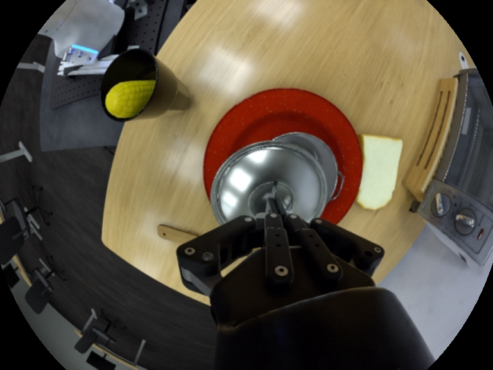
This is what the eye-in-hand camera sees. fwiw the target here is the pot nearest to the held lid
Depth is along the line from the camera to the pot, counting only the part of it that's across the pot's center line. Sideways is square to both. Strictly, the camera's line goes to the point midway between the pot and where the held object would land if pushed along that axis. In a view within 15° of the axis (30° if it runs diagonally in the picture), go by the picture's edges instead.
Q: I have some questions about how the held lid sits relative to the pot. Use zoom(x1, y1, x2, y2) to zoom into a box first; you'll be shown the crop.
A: zoom(160, 60, 400, 300)
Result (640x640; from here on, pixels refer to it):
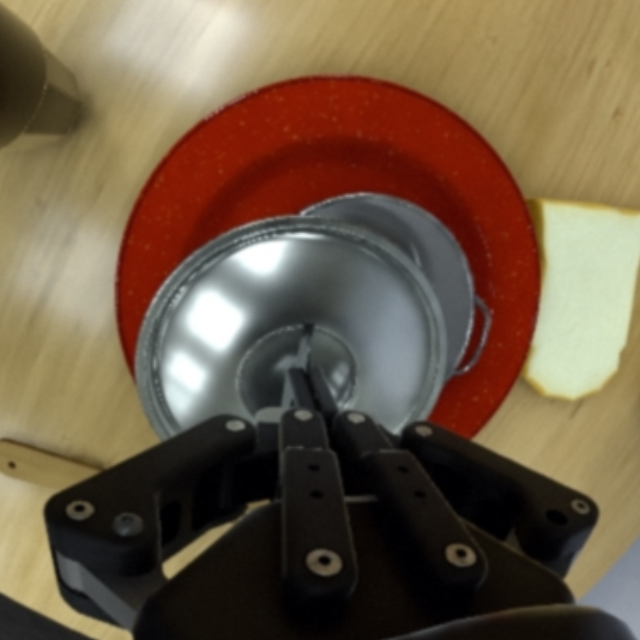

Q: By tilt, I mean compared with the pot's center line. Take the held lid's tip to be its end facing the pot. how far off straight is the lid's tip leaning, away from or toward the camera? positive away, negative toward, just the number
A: -6°

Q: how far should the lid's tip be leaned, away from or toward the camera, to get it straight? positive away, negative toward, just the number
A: +6°

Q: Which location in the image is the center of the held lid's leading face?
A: (295, 371)

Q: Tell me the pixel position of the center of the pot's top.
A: (365, 320)

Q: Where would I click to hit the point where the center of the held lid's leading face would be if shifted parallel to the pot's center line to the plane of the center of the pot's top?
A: (285, 333)
